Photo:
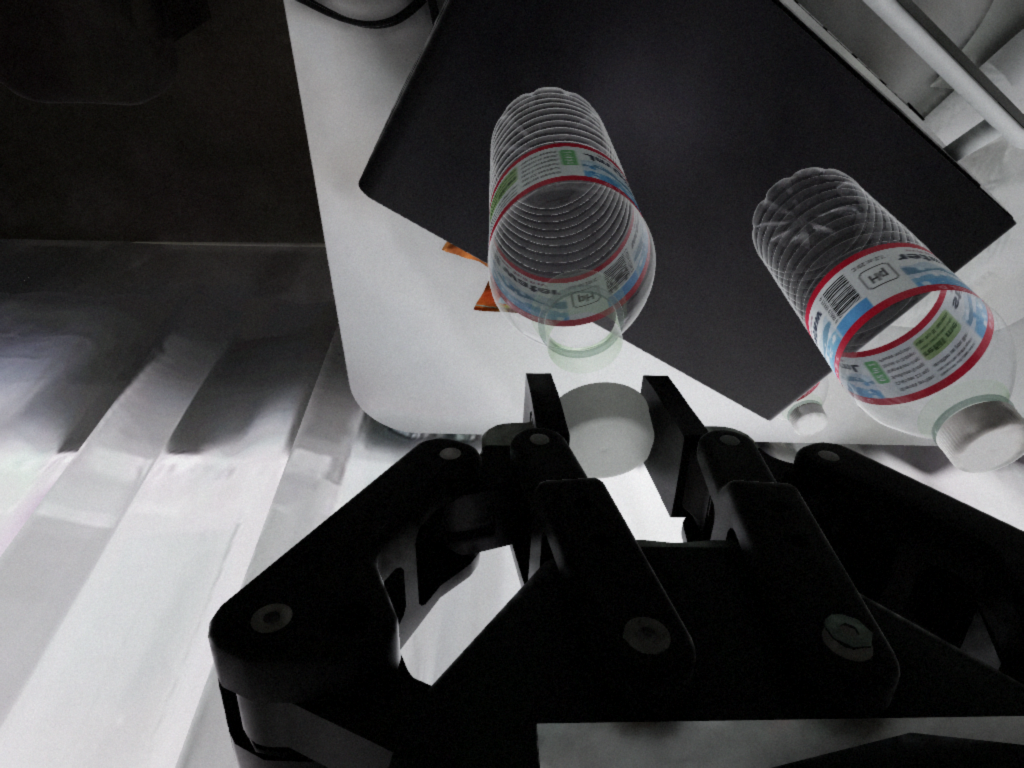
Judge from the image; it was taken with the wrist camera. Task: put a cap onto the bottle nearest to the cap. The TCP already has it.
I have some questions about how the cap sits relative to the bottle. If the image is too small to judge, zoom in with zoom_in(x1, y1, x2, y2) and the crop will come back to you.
zoom_in(500, 250, 800, 550)
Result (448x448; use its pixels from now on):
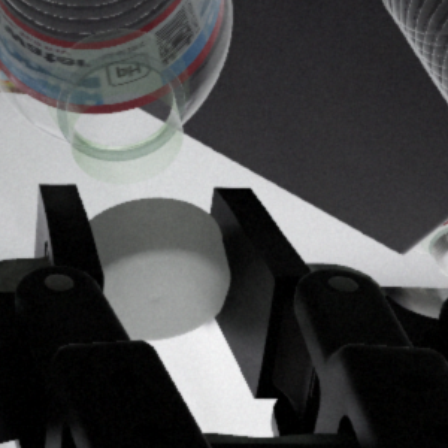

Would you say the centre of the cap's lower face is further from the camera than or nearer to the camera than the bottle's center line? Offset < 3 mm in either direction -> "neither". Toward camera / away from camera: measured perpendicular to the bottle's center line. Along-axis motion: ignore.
neither
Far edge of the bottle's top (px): (130, 161)
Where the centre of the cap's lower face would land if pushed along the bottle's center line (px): (121, 110)
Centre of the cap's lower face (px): (146, 250)

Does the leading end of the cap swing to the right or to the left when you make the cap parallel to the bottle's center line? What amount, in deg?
0°

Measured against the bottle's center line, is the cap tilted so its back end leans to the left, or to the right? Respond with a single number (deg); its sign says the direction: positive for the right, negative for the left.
0
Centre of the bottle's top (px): (121, 111)
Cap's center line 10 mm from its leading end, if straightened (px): (152, 289)

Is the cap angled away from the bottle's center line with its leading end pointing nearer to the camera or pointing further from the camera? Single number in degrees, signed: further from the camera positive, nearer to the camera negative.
-6

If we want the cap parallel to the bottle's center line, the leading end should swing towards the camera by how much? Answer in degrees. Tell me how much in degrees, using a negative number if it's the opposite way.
-6
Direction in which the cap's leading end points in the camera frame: [-0.04, -0.71, 0.70]
